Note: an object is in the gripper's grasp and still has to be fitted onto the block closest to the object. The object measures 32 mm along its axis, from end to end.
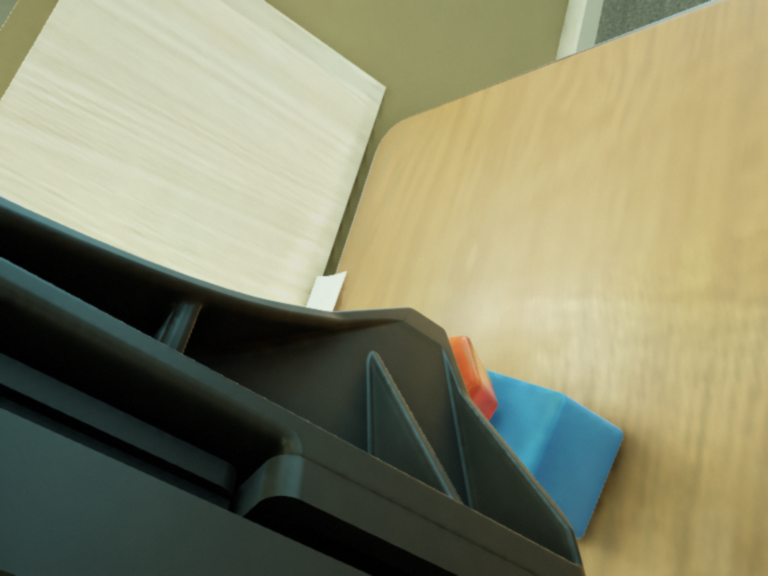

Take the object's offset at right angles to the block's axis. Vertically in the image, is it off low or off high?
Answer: High
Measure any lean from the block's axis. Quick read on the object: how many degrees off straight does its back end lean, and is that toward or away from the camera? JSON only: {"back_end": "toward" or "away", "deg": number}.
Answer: {"back_end": "away", "deg": 5}
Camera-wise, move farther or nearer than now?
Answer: Nearer
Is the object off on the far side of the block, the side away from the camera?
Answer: Yes
